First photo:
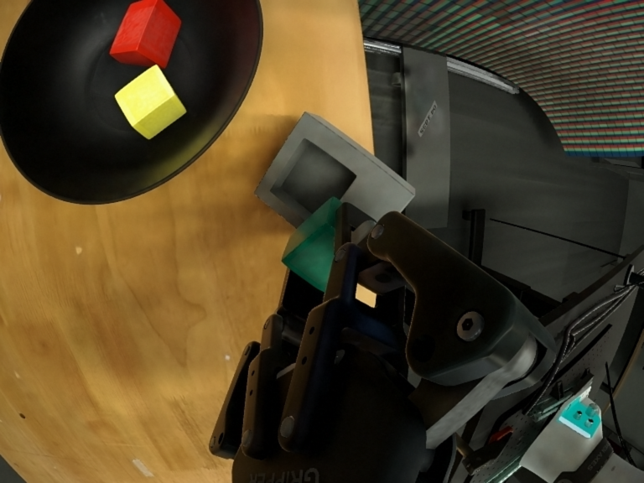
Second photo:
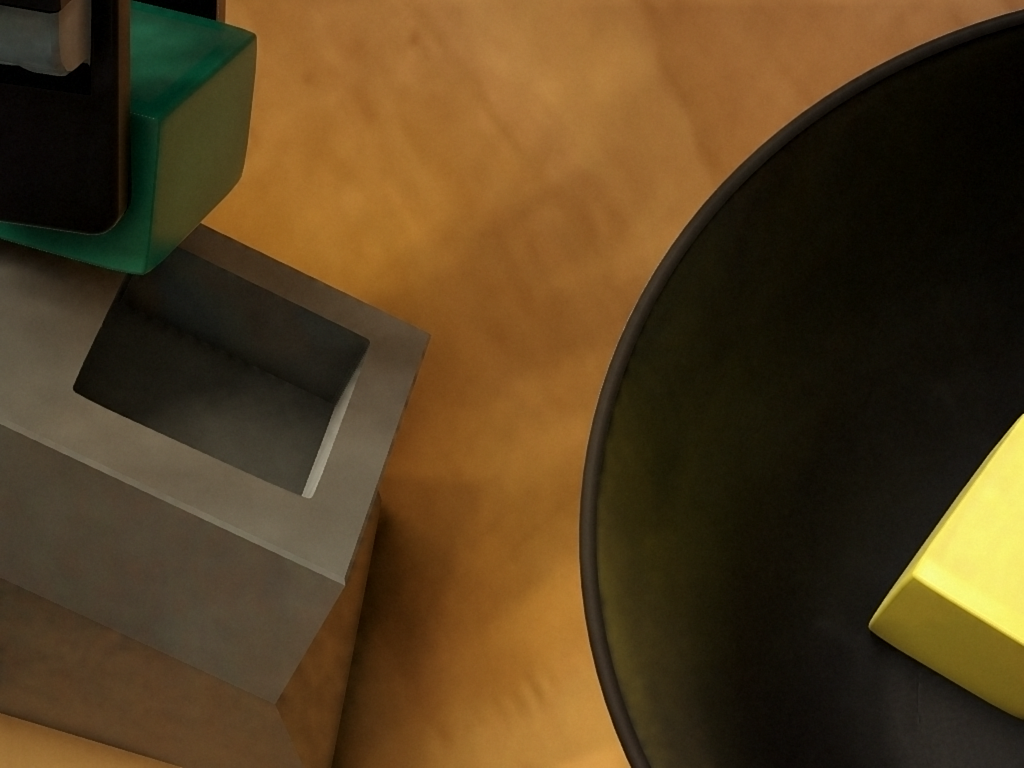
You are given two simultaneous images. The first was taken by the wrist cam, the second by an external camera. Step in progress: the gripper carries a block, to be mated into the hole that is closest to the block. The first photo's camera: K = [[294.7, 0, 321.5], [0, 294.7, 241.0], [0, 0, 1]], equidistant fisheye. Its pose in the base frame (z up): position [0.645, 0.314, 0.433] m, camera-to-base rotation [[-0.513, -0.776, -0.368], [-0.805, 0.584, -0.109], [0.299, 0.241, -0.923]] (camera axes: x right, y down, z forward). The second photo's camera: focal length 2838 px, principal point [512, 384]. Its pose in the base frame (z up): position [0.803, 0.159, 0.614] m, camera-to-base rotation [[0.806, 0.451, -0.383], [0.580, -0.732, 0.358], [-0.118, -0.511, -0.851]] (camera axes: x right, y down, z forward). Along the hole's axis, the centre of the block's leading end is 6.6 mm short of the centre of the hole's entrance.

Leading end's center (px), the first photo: [333, 234]
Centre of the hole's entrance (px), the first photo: [311, 183]
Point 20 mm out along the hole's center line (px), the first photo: [297, 188]
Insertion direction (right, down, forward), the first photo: [0.30, -0.30, 0.90]
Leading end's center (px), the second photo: [90, 198]
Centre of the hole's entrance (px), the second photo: [226, 363]
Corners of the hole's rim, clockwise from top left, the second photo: [147, 231], [372, 339], [310, 504], [67, 389]
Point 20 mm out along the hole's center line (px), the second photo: [276, 264]
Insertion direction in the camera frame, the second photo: [-0.41, 0.68, 0.61]
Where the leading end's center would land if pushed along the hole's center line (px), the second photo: [75, 231]
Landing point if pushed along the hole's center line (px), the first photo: [337, 231]

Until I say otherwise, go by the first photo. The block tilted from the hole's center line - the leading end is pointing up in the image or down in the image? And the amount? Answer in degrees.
Up, 16°

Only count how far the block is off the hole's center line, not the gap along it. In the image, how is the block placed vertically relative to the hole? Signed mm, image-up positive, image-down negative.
-26.1 mm

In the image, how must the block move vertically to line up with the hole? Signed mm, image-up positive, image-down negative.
+26.1 mm

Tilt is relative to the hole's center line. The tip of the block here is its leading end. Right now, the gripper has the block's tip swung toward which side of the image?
Left

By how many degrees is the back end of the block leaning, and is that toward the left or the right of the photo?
11°, toward the right.

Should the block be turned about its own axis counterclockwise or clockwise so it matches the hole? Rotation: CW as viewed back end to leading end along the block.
Counterclockwise

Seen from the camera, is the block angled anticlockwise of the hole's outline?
No

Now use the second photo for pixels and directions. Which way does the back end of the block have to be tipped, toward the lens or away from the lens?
Toward the lens
